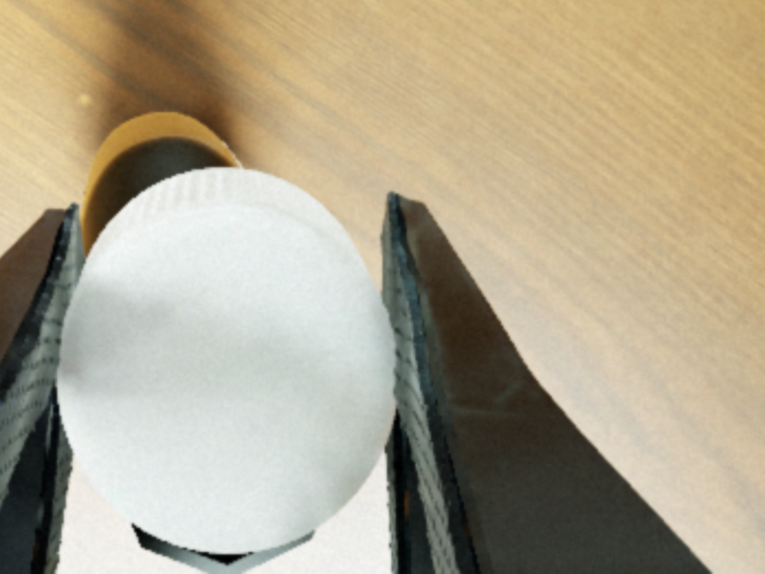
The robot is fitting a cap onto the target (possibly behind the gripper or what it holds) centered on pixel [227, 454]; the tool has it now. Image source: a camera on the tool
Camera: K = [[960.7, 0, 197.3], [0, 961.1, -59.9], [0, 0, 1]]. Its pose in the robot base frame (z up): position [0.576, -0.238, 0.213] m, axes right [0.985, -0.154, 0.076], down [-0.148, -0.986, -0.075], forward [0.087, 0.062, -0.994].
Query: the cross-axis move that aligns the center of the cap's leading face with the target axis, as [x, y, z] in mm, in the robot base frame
[-1.7, -14.8, 0.0]
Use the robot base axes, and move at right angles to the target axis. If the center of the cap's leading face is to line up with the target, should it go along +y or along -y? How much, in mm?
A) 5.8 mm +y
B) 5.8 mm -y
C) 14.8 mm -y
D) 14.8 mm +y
C
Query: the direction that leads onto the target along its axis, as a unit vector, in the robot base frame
[0.00, 0.00, -1.00]
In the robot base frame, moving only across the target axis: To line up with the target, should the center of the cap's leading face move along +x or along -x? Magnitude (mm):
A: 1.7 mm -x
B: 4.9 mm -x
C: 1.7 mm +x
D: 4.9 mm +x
A
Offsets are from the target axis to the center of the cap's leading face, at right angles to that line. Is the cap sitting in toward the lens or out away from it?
in
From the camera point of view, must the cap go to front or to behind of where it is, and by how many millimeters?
To behind, 14.5 mm
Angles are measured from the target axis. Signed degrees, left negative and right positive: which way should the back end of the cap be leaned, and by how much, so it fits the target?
+5°
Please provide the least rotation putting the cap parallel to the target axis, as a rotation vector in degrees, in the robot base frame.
[2, 5, 0]
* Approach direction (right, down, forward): [-0.08, 0.07, 0.99]
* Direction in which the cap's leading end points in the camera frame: [0.01, 0.09, 1.00]
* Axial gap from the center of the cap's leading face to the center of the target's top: 3.7 mm
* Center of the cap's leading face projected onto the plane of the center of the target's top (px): (221, 308)
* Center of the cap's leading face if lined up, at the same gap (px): (230, 470)
